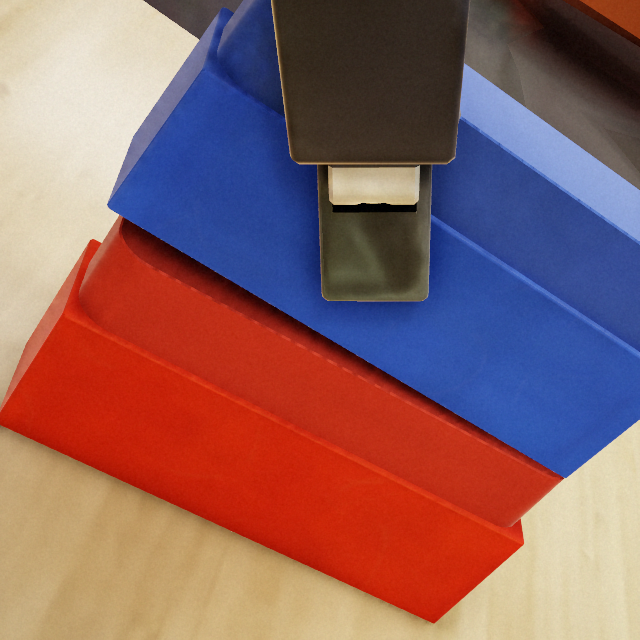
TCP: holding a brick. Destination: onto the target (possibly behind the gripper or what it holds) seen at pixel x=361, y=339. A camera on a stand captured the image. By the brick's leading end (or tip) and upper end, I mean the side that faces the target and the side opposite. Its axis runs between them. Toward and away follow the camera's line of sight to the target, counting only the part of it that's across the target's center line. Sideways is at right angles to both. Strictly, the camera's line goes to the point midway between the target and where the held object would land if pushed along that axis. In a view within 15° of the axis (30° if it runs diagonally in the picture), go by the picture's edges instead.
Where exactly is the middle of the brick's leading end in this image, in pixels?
[356, 312]
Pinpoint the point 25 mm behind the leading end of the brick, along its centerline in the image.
[424, 241]
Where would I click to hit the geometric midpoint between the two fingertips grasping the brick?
[375, 237]
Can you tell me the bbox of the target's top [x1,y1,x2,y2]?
[111, 178, 574, 491]
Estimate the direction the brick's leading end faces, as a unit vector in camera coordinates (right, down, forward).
[-0.58, 0.63, 0.52]
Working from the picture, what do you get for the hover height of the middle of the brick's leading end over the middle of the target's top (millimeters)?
4
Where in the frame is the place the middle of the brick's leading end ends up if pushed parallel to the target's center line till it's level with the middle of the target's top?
[348, 323]
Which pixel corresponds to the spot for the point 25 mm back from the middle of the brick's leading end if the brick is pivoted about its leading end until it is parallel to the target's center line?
[420, 237]
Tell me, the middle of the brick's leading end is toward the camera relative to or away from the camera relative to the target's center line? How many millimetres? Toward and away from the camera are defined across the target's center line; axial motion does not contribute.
2 mm away
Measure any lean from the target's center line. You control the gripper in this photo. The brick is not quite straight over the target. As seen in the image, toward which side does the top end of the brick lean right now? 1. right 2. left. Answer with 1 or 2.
1
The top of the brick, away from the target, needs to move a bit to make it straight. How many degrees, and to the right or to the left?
3.0° to the left
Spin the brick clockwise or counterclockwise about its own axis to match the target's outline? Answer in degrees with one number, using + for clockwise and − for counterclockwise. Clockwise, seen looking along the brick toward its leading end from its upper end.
-0.1
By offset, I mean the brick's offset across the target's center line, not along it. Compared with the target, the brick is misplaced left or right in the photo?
Left
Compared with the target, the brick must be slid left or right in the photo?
Right
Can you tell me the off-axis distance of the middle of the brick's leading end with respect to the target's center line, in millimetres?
5
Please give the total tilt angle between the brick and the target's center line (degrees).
3.0
